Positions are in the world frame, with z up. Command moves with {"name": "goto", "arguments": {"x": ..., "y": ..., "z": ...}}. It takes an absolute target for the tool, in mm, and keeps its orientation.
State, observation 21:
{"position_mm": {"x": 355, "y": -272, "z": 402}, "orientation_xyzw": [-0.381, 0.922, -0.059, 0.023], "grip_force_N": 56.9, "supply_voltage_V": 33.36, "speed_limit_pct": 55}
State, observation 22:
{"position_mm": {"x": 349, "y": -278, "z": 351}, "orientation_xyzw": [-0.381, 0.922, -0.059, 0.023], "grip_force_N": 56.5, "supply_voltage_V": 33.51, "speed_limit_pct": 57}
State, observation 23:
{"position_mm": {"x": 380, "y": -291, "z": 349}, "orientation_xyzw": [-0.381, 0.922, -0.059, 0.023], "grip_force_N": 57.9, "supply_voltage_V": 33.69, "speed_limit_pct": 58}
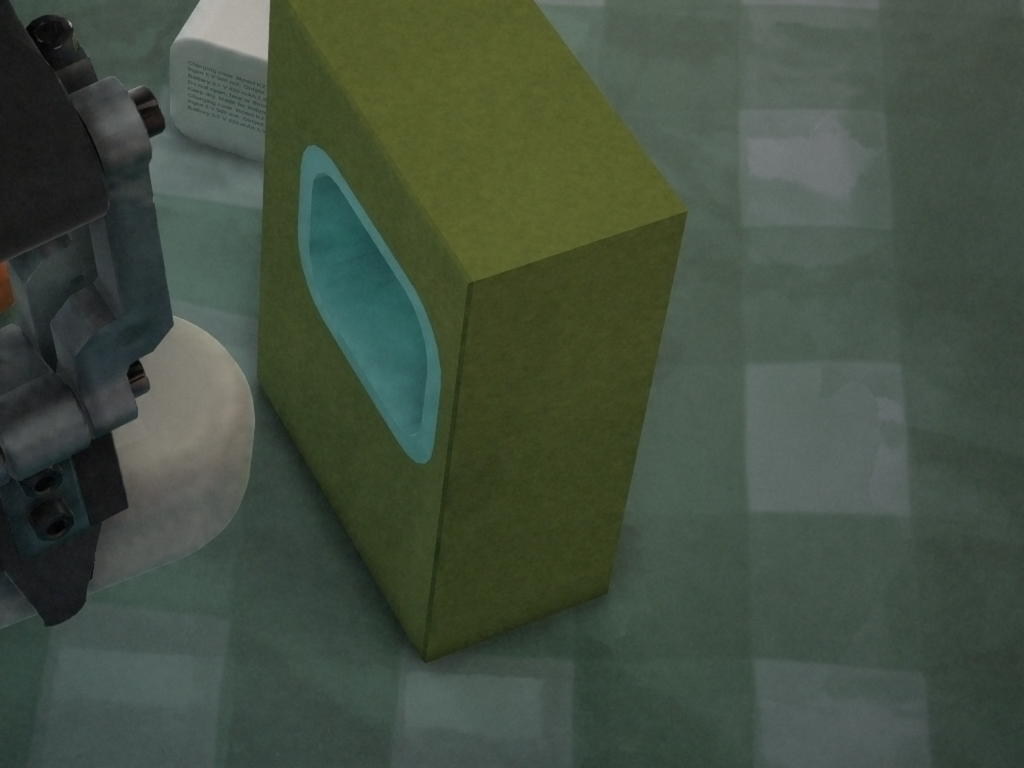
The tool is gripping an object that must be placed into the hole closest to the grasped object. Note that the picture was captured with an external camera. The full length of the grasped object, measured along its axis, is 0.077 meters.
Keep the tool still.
{"name": "goto", "arguments": {"x": 380, "y": -291, "z": 349}}

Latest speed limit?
58%
